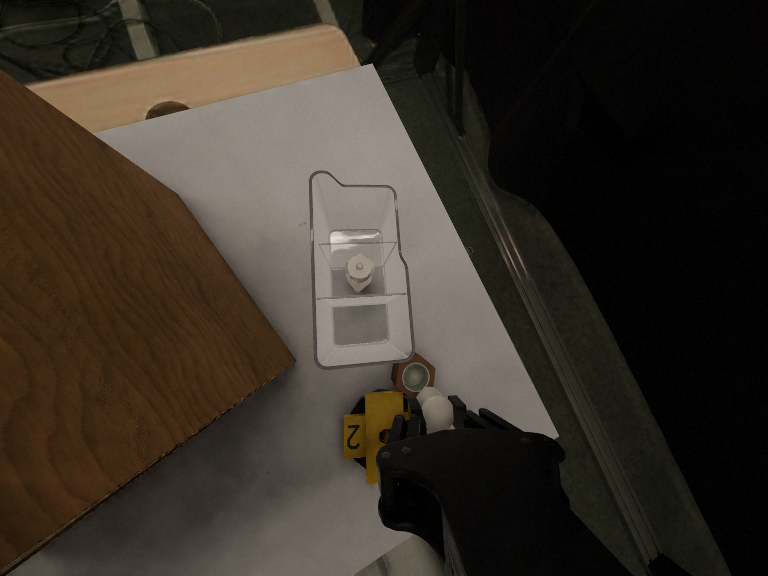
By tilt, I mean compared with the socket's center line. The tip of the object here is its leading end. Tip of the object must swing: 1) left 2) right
1

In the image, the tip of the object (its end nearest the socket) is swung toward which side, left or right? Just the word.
right

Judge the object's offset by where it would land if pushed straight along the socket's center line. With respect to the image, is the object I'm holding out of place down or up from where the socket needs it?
down

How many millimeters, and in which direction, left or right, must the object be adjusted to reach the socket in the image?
6.7 mm, left
